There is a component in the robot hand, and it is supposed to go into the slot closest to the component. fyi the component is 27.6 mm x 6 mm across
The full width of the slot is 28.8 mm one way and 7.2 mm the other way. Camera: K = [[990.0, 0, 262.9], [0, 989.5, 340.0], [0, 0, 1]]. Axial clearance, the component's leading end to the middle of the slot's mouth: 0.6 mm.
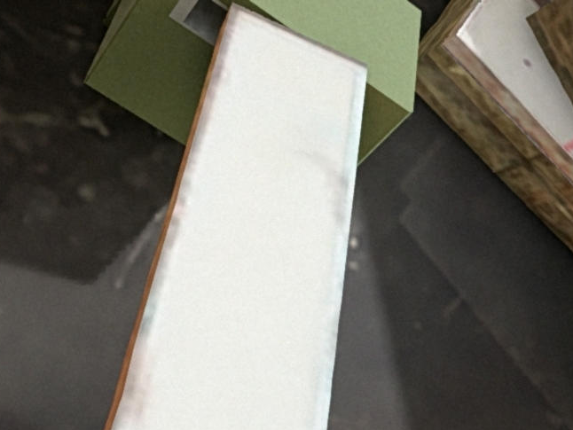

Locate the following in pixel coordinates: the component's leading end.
[294, 46]

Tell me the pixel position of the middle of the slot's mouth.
[256, 51]

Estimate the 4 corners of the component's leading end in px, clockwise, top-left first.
[232, 1], [367, 64], [353, 88], [220, 27]

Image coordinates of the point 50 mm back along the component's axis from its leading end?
[258, 228]

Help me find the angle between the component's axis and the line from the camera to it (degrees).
33 degrees

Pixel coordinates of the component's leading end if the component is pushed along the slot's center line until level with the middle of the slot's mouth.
[295, 44]

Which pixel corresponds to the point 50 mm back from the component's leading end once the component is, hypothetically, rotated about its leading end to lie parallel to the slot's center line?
[253, 224]

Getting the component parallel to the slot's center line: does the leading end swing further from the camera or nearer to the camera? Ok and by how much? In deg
Further, 1 degree

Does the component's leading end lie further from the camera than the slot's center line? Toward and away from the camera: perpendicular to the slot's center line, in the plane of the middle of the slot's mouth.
No

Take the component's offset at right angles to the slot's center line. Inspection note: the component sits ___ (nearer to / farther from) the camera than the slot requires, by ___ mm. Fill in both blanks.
Nearer to, 4 mm

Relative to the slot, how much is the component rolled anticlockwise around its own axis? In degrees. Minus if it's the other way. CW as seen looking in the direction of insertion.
11

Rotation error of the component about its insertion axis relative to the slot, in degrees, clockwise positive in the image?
-11

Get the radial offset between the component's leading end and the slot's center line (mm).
8 mm
